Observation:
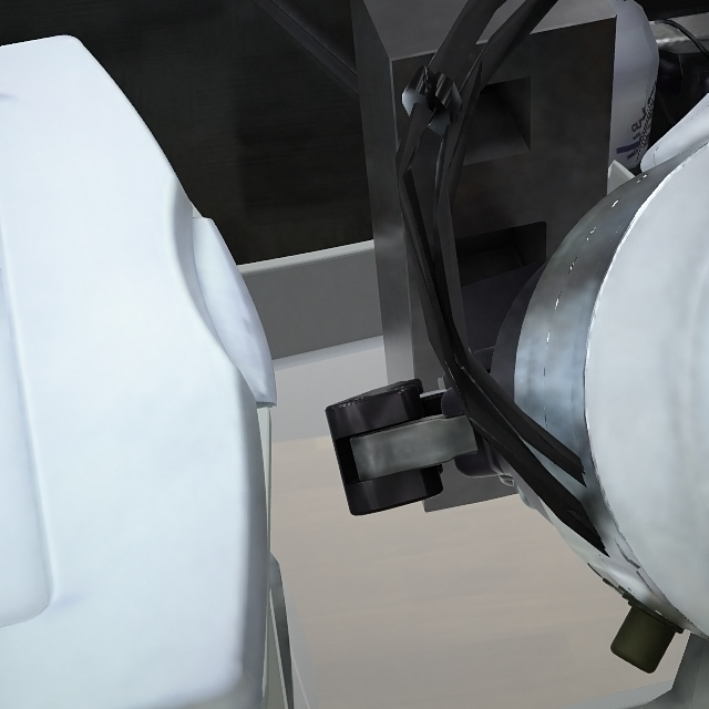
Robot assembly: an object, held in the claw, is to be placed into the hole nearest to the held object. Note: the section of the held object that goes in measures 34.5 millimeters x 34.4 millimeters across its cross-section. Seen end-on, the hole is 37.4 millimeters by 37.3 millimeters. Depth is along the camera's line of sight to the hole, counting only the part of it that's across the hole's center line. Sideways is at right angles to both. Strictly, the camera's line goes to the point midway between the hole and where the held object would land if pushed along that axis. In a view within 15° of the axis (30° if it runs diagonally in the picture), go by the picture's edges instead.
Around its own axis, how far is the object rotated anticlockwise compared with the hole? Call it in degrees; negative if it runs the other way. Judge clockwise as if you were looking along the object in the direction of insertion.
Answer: 9

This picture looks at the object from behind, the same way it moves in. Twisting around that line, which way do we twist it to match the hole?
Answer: Clockwise.

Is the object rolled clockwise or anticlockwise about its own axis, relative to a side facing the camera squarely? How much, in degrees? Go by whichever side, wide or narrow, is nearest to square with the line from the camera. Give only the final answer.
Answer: Clockwise, 7 deg

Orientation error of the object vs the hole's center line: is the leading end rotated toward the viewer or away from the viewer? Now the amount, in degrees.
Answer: Toward, 10 deg

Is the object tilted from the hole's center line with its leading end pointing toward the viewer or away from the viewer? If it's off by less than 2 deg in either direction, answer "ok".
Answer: Toward

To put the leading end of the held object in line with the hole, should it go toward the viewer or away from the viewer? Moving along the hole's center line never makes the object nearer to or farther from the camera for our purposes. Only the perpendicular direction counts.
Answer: Toward

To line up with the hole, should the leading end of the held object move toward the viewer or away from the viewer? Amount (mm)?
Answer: Toward, 7 mm

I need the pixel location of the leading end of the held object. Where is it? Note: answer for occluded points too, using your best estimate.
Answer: [496, 306]

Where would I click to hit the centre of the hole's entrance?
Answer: [489, 277]

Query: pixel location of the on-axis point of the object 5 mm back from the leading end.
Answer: [501, 318]

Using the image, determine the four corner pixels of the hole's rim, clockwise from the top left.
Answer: [430, 244], [546, 220], [545, 308], [436, 331]

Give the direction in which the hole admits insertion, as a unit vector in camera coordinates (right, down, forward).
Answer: [-0.21, -0.67, 0.71]

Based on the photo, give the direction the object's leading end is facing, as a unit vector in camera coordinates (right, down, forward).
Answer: [-0.25, -0.78, 0.58]

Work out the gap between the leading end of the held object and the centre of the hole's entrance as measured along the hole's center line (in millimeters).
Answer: 6 mm

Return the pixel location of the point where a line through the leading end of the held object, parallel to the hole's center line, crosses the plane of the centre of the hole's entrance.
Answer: [491, 293]

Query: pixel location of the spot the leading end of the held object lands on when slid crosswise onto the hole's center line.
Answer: [495, 289]
